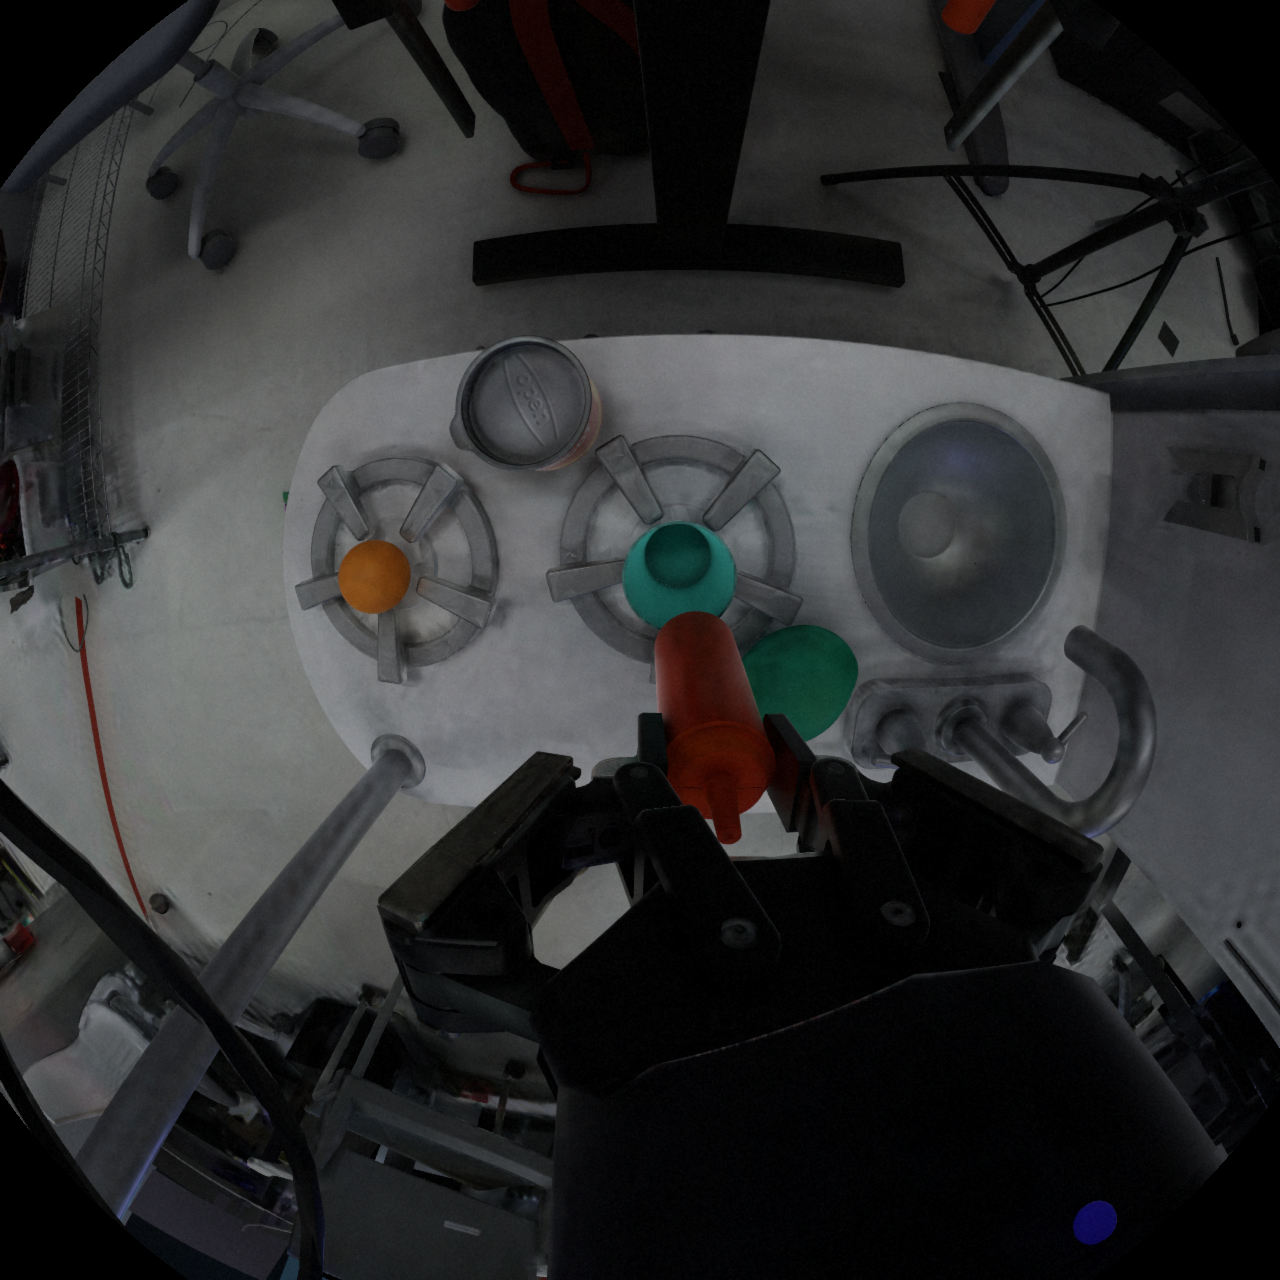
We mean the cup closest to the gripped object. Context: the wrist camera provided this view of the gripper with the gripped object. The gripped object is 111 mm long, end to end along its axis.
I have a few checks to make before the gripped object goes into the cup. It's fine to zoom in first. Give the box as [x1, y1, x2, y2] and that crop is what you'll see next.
[490, 470, 920, 900]
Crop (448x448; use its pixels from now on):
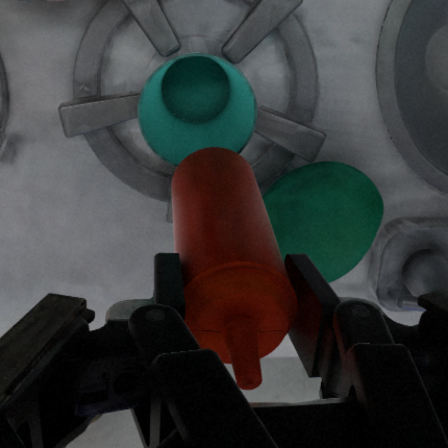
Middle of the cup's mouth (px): (197, 113)
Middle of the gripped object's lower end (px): (213, 185)
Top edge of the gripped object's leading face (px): (215, 146)
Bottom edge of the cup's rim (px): (196, 168)
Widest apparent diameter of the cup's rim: 114 px
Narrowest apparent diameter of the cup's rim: 111 px
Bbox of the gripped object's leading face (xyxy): [171, 146, 254, 221]
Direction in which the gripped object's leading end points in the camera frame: [0.01, -0.42, 0.91]
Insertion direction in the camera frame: [0.05, -0.30, 0.95]
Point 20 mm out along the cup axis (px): (198, 123)

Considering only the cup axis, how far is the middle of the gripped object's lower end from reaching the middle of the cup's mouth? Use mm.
Can't tell exactly from nearly end-on: probably 0 to 22 mm. A side view would settle it.
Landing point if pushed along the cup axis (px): (213, 183)

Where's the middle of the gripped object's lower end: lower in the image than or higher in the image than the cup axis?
Lower

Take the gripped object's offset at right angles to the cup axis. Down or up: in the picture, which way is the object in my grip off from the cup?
down

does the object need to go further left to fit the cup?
yes

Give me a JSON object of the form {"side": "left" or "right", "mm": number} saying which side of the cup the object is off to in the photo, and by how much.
{"side": "right", "mm": 7.1}

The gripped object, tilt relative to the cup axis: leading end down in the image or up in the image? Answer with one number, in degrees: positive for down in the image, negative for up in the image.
-7.0

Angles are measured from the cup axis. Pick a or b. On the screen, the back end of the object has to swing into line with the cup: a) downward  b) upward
b

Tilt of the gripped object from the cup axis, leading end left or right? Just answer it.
Left
